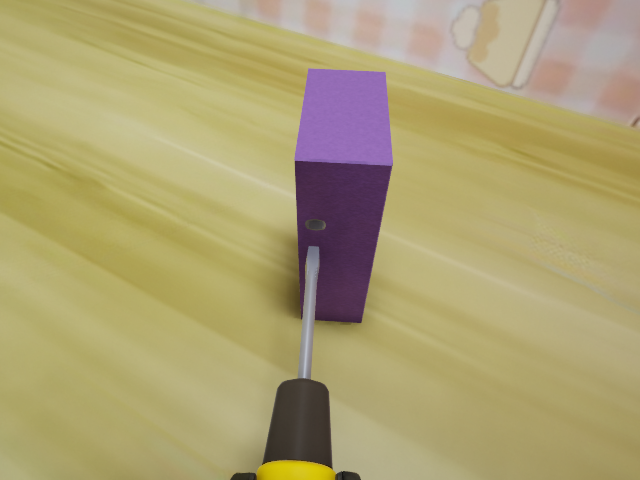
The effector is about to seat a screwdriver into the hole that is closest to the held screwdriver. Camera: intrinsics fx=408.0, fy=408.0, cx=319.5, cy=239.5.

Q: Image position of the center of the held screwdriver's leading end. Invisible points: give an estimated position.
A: [313, 246]

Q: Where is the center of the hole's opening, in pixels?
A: [315, 224]

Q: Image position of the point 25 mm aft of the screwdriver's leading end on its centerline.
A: [308, 314]

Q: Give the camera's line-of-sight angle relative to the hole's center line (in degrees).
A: 48.4

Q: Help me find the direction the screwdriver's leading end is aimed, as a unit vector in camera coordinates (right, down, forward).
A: [0.05, -0.75, 0.66]

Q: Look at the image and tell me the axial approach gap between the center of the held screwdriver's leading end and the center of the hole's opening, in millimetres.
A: 6.3

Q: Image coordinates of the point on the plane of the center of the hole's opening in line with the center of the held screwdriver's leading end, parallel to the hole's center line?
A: [315, 232]

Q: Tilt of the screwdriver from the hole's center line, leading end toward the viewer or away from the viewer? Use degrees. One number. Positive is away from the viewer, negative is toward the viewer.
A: 1.7

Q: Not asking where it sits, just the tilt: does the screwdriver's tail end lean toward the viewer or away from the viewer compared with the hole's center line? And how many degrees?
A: 1.7° toward

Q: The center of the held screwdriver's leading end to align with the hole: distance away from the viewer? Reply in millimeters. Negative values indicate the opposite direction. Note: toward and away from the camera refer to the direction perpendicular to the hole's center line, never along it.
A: -3.6

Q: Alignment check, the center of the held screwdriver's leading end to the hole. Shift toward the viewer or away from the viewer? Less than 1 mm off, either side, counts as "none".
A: Toward

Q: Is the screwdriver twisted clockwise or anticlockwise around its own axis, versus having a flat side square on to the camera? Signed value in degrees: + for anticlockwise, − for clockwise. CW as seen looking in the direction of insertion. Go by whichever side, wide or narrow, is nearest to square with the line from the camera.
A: 1.2

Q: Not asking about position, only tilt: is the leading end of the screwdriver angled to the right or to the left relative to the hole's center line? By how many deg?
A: 0.7° left
